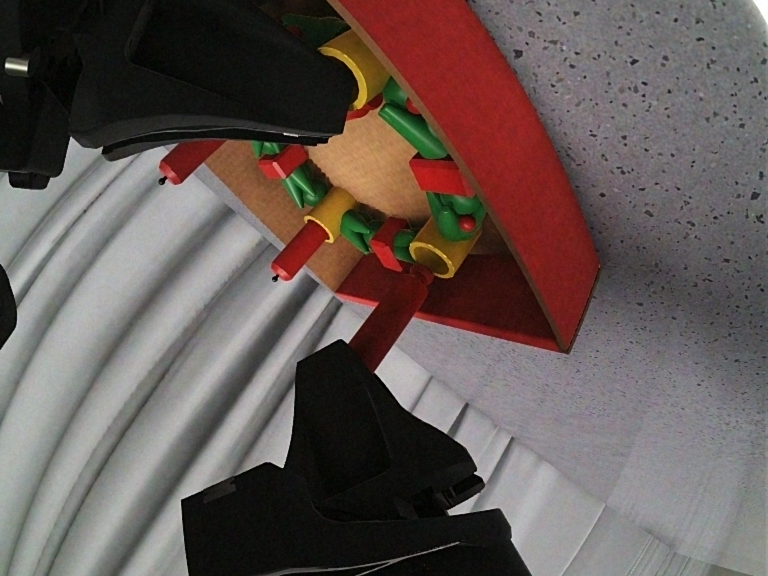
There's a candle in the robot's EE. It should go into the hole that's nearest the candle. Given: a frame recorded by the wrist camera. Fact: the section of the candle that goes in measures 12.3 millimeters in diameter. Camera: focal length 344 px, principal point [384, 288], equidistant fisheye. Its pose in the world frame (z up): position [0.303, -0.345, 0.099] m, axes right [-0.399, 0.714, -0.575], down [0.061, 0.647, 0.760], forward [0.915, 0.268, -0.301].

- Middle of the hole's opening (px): [431, 260]
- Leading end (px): [423, 271]
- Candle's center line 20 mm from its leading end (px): [401, 302]
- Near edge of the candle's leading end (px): [427, 265]
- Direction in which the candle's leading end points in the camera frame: [0.55, -0.71, 0.43]
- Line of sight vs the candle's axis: 58 deg
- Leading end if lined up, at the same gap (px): [429, 262]
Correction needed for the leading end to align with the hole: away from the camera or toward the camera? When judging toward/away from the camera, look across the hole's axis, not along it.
Toward
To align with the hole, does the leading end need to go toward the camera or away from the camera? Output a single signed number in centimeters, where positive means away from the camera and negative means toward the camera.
-1.17
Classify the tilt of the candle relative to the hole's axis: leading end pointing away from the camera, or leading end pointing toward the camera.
Away
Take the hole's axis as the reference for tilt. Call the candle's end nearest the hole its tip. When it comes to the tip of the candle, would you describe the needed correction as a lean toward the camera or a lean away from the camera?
Toward
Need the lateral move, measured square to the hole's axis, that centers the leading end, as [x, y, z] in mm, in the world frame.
[-11.0, -4.1, 0.0]
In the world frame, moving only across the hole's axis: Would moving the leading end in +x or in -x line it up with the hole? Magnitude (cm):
1.10 cm -x
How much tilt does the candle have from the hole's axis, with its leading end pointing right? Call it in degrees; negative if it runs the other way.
0
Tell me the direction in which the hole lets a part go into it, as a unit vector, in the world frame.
[0.00, 0.00, -1.00]
